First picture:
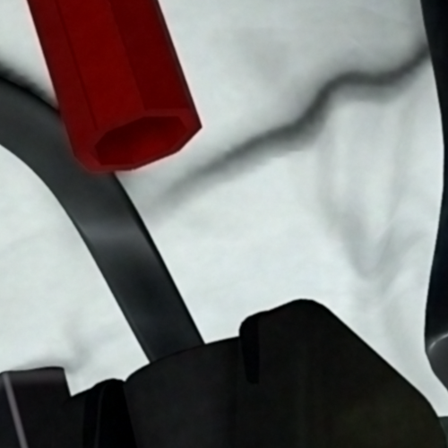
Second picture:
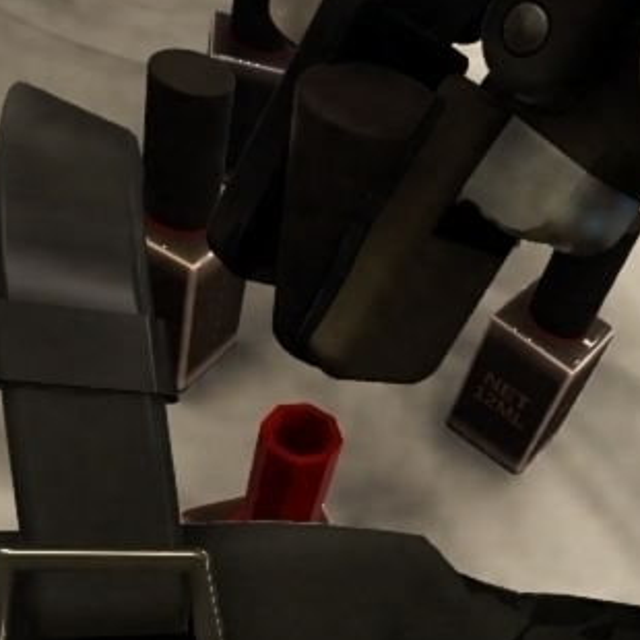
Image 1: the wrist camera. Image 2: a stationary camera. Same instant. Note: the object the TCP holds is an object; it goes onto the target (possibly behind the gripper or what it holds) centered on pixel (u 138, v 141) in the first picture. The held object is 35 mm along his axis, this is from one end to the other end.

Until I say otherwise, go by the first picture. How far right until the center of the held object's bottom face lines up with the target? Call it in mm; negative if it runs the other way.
-0.4
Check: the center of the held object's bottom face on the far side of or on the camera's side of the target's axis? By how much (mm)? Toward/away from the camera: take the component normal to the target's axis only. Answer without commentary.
0.6 mm to the camera's side
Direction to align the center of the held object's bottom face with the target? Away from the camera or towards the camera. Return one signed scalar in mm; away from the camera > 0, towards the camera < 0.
0.6
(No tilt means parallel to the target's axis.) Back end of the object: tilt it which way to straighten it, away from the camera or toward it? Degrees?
Toward the camera, 4°
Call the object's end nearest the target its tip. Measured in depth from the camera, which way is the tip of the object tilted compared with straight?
Toward the camera
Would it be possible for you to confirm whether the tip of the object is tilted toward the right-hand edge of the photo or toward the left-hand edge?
It is tilted toward the right-hand edge.
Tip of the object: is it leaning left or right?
Right.
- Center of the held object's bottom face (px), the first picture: x=215, y=360
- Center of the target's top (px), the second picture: x=302, y=432
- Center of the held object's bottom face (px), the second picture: x=334, y=331
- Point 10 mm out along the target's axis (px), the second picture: x=313, y=389
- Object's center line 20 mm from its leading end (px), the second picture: x=354, y=208
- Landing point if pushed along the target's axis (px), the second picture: x=306, y=434
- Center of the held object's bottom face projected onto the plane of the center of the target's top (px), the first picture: x=141, y=137
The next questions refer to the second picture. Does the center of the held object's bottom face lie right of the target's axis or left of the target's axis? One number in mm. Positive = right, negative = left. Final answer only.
0.7
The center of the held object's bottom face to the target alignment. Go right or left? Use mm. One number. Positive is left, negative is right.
0.7
